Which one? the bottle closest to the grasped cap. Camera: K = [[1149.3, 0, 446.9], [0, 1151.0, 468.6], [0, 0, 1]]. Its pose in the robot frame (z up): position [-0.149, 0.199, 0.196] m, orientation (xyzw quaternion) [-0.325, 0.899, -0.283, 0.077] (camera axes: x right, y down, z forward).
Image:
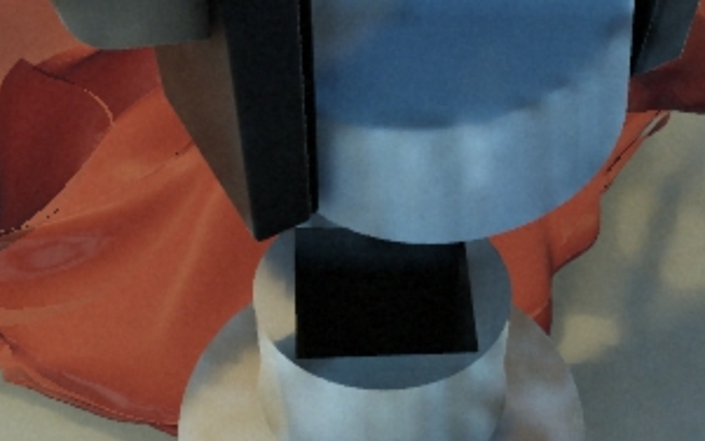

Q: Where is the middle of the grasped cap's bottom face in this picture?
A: (443, 99)

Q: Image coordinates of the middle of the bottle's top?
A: (383, 288)

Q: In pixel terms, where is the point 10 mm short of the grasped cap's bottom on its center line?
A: (434, 24)

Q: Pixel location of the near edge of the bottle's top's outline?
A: (378, 391)

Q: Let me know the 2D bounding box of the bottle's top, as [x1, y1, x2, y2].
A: [252, 197, 512, 391]

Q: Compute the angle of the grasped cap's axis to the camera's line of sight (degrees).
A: 46°

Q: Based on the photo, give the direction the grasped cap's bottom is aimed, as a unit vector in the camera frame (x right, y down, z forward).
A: [0.09, 0.47, 0.88]

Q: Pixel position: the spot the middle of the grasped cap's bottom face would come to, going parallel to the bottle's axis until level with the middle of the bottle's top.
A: (435, 243)

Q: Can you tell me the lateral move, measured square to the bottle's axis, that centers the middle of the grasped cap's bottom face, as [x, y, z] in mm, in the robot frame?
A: [0.0, 9.9, 0.0]

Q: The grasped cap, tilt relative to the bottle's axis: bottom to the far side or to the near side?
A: far side

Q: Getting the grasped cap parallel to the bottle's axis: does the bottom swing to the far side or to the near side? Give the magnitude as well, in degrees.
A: near side, 6°

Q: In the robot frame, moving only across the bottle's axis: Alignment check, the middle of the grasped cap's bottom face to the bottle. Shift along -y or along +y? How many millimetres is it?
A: +y, 9.9 mm

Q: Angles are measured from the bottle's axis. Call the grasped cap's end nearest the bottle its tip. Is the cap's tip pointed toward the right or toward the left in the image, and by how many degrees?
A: Toward the right, 8°

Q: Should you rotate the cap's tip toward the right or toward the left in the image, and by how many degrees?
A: Toward the left, 8°

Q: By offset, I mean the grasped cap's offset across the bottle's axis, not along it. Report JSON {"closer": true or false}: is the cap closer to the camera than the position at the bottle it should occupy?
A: {"closer": false}

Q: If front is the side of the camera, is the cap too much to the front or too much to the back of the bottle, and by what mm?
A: Too much to the back, 7.7 mm.

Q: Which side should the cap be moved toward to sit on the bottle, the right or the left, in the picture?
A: left

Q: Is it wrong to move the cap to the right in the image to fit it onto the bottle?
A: Yes

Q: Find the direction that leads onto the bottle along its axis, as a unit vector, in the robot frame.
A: [0.00, 0.00, -1.00]

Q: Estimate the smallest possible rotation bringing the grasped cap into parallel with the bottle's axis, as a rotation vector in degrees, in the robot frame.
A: [9, -2, 0]
